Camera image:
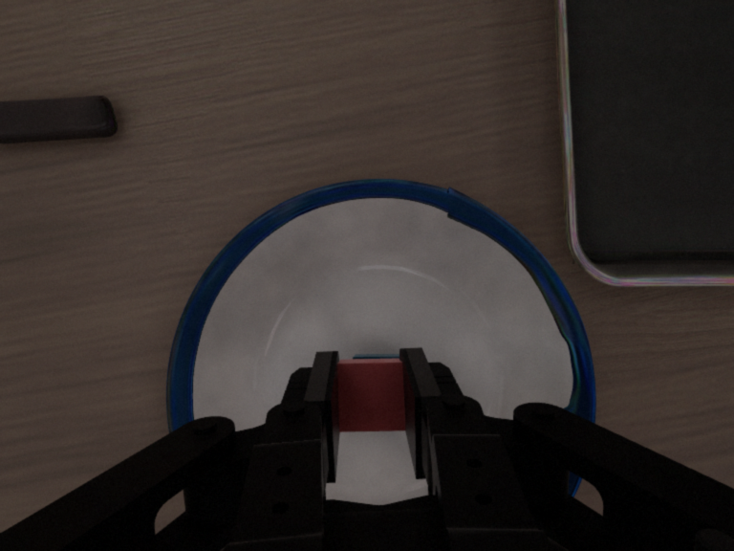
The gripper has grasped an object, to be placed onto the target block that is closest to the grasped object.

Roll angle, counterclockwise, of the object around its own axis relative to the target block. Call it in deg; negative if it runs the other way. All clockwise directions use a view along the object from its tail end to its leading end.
1

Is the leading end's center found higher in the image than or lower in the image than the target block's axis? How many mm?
Higher, 0.1 mm

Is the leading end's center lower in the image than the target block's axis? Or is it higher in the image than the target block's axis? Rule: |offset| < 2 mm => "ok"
ok

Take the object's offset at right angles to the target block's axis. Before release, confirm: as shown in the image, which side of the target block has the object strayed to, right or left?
Left

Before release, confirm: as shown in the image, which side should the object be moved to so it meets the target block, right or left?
Right

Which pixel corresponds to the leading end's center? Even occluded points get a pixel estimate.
[370, 388]

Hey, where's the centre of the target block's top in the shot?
[380, 385]

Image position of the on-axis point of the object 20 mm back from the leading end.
[370, 396]

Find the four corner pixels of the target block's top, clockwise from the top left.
[352, 356], [409, 356], [410, 415], [352, 415]

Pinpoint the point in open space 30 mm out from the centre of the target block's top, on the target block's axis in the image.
[382, 397]

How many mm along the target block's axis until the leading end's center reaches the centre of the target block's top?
Hard to tell from nearly end-on: roughly 1 to 20 mm. A look from the side would settle it.

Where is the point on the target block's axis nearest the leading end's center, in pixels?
[381, 388]

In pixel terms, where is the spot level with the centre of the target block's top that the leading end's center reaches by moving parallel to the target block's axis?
[370, 385]

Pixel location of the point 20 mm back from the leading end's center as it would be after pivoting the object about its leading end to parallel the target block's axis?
[369, 396]
